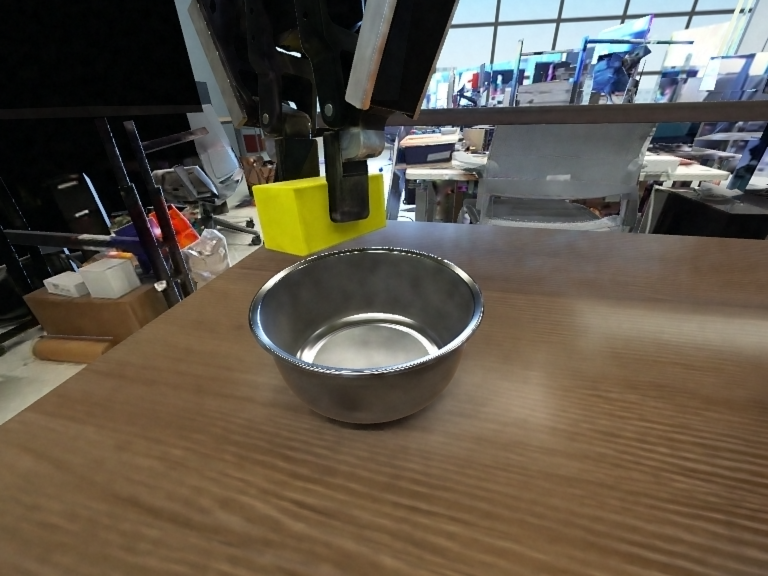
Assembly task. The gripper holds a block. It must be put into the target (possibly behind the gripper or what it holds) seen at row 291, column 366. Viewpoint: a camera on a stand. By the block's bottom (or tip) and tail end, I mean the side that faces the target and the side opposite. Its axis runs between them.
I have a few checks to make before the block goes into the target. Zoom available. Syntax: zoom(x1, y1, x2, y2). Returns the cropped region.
zoom(160, 20, 630, 490)
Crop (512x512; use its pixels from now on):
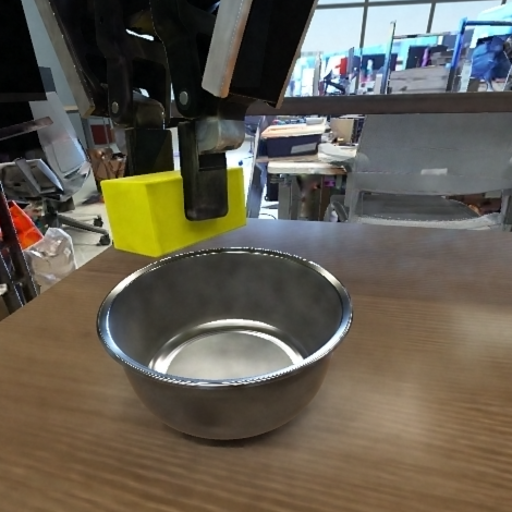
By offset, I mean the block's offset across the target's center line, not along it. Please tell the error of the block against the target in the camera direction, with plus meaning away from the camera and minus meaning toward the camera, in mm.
+15.5 mm
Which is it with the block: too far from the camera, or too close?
Too far from the camera, 15.5 mm.
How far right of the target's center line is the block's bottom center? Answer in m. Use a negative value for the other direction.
-0.0163
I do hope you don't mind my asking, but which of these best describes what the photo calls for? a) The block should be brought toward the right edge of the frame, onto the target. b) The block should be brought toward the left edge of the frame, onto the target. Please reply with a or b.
a
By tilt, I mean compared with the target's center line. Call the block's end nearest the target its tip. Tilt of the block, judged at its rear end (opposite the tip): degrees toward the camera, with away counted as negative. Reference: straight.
-7°
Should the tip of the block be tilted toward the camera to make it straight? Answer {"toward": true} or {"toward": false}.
{"toward": false}
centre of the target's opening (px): [225, 295]
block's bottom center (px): [185, 236]
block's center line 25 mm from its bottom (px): [179, 182]
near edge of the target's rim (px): [239, 378]
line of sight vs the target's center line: 60 degrees
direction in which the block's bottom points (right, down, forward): [0.06, 0.92, 0.39]
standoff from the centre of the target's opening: 0.0253 m
